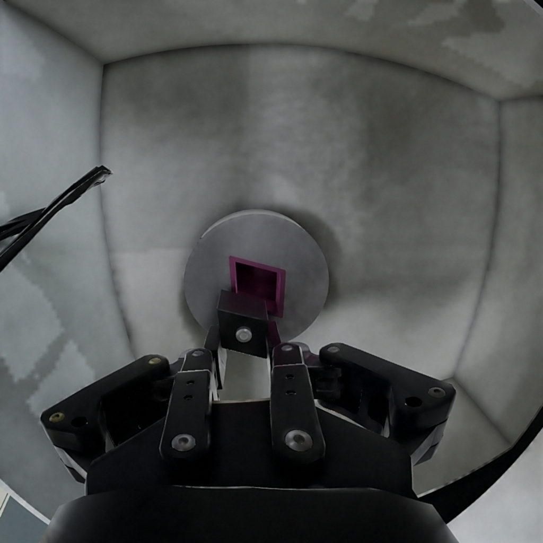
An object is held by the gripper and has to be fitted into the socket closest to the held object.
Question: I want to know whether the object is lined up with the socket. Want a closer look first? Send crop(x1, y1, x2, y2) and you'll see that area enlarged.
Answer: crop(170, 240, 320, 390)
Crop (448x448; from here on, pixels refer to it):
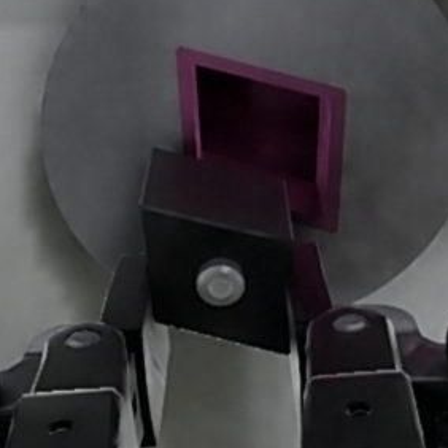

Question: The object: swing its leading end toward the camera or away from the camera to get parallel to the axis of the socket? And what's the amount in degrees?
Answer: Toward, 1°

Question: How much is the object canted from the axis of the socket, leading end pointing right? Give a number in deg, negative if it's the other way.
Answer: 0

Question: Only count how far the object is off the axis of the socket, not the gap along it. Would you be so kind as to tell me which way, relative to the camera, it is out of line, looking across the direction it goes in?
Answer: Away from the camera

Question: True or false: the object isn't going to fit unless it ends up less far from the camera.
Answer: True
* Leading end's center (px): [218, 219]
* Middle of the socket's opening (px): [260, 145]
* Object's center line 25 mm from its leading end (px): [217, 287]
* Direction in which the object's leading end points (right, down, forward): [-0.09, -0.32, 0.94]
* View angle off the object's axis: 28°
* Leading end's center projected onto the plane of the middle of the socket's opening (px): [218, 209]
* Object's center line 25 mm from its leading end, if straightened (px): [218, 288]
